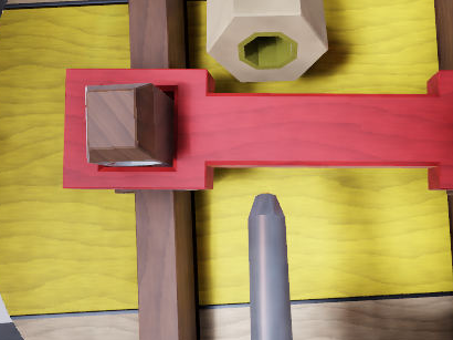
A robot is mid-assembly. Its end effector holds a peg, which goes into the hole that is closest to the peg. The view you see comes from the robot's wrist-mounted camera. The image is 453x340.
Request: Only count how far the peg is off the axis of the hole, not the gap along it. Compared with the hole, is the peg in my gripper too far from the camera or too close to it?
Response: It's too close to the camera.

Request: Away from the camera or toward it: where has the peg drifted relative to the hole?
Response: Toward it

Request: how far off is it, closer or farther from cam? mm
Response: closer, 3 mm

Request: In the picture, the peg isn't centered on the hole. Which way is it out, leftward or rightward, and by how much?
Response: Leftward, 2 mm

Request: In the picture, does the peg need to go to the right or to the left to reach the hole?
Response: It needs to go to the right.

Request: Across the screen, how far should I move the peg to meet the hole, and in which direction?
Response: 2 mm to the right
